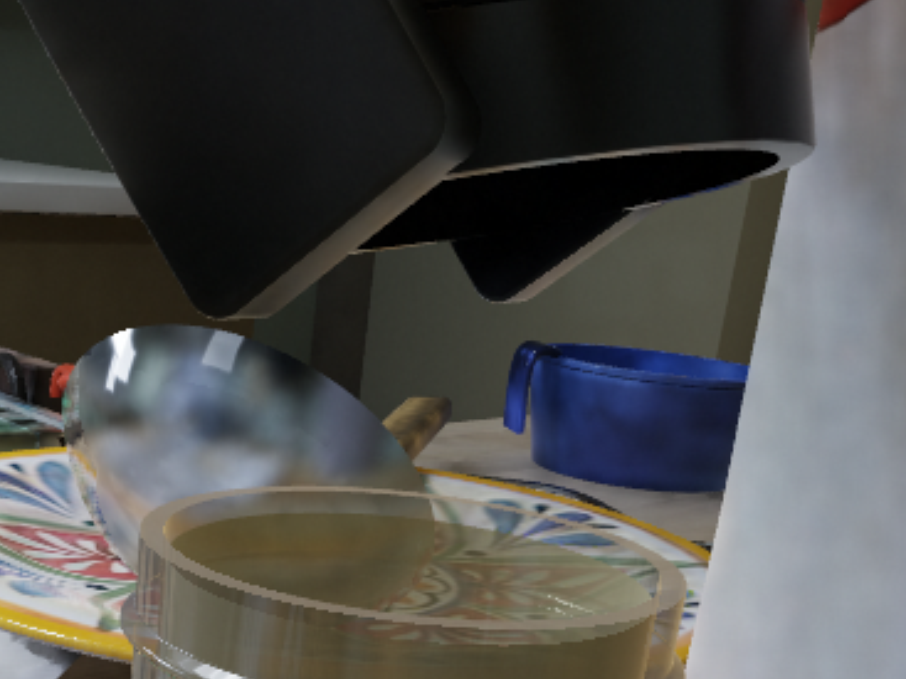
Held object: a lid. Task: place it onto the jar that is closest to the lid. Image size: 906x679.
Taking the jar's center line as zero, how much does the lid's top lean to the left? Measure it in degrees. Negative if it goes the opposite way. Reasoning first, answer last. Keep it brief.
Leading end at (477, 210)
10 mm back along its center line: (465, 74)
If it were straight, that would be at (495, 71)
The difference has a component of 29.9 px to the left
At about 12.99 px/mm, that's 29.9 / 12.99 = 2.3 mm
Its top leans asin(2.3 / 10) = 13° that way, so its leading end points to the right
So: 13
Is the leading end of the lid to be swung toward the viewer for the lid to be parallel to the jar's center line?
No
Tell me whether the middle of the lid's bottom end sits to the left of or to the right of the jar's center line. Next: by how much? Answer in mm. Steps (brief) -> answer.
Leading end at (477, 210), jar at (410, 547)
Gap along the axis ≈ 26.5 mm
Pushed straight on, it lands at (433, 538)
Its miss has a component of 21.3 px to the right
Scale that way ≈ 11.8 px/mm
Offset = 21.3 / 11.8 = 1.8 mm
So: 1.8 mm right
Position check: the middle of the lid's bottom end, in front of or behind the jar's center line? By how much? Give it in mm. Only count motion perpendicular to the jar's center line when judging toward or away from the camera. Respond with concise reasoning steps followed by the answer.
Leading end at (477, 210), jar at (410, 547)
Gap along the axis ≈ 26.5 mm
Pushed straight on, it lands at (433, 538)
Its miss has a component of 10.7 px away from the viewer
Scale that way ≈ 2.72 px/mm
Offset = 10.7 / 2.72 = 3.9 mm
So: 3.9 mm behind
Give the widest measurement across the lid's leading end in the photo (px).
661
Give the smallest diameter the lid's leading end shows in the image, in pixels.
67
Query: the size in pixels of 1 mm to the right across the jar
11.9
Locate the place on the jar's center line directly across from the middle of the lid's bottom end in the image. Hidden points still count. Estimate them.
(453, 210)
